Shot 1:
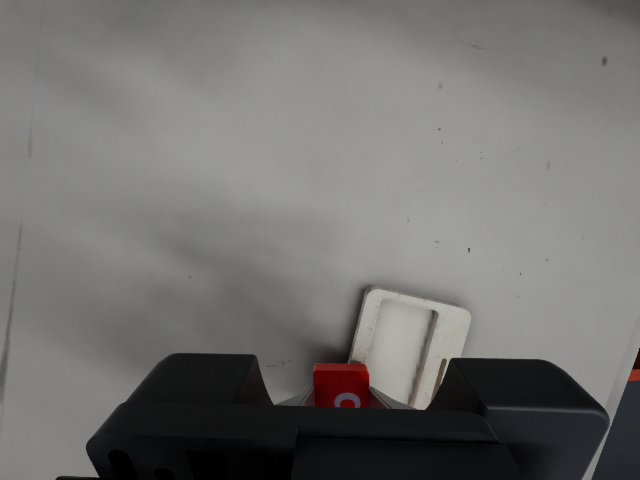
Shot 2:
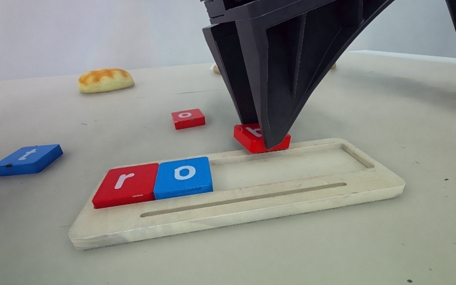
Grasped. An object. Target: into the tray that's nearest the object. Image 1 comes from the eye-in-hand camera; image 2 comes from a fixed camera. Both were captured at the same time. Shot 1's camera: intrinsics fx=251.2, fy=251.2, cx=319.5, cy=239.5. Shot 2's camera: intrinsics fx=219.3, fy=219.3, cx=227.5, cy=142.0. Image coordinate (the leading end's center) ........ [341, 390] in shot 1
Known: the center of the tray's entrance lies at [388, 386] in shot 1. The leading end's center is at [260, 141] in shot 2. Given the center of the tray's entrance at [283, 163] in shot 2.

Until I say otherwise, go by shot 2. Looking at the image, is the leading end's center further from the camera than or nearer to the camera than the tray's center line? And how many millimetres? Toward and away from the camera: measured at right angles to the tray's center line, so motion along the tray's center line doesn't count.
further, 24 mm
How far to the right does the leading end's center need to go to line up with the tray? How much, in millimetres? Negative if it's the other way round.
16
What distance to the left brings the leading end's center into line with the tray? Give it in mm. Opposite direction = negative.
-16
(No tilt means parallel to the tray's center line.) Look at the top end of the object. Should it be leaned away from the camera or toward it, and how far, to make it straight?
Toward the camera, 4 degrees
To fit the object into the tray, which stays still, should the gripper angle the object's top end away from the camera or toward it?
Angle the top end 4 degrees toward the camera.
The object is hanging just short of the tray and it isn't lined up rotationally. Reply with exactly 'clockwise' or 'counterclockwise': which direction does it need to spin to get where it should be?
clockwise
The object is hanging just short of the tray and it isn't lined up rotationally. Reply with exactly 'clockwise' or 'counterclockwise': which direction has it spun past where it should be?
counterclockwise
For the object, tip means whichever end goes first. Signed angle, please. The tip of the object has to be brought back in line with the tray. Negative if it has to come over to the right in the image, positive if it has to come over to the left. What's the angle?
-6°
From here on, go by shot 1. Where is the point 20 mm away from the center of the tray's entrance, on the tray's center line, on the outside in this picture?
[397, 411]
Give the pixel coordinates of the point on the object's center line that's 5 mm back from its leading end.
[341, 395]
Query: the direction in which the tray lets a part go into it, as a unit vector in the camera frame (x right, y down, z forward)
[0.06, -0.08, 0.99]
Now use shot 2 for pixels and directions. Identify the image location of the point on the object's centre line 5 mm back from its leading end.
[260, 135]
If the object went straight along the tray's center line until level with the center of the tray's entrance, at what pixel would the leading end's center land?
[260, 145]
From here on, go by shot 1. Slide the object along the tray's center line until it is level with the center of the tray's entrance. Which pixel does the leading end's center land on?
[341, 386]
